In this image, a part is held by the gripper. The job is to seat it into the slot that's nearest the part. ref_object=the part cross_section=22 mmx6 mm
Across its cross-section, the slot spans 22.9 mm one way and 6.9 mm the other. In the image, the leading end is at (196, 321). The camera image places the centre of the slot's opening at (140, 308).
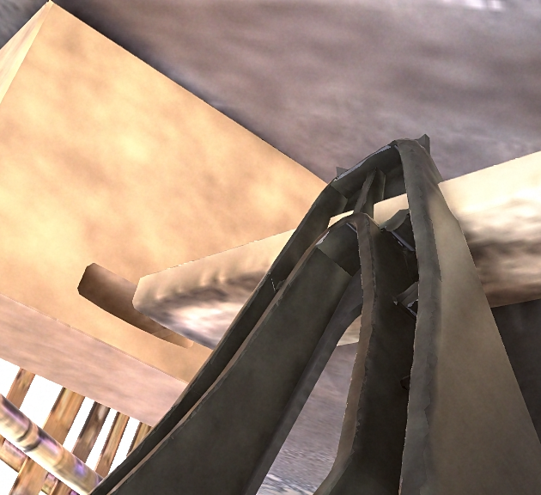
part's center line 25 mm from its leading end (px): (299, 296)
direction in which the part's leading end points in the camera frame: [-0.70, 0.18, 0.69]
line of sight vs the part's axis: 34 deg
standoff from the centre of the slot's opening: 26.3 mm
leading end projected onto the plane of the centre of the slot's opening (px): (118, 349)
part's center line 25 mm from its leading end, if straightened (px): (290, 288)
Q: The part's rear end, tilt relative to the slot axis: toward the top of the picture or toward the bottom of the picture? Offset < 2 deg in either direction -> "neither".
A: down
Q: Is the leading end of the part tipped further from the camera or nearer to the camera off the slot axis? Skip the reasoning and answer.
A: nearer
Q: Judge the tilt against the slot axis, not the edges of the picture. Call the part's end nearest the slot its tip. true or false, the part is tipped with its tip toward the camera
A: true
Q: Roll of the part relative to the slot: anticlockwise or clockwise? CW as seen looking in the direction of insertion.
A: anticlockwise
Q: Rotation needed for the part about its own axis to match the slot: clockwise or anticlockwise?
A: clockwise
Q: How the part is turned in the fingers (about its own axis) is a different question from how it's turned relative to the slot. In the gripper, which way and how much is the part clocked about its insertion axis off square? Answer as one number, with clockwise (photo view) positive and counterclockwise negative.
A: -8°
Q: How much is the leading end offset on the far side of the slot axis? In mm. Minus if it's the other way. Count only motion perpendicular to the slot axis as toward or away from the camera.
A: -6.6
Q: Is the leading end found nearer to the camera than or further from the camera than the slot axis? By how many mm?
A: 6.6 mm nearer
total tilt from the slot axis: 4 deg
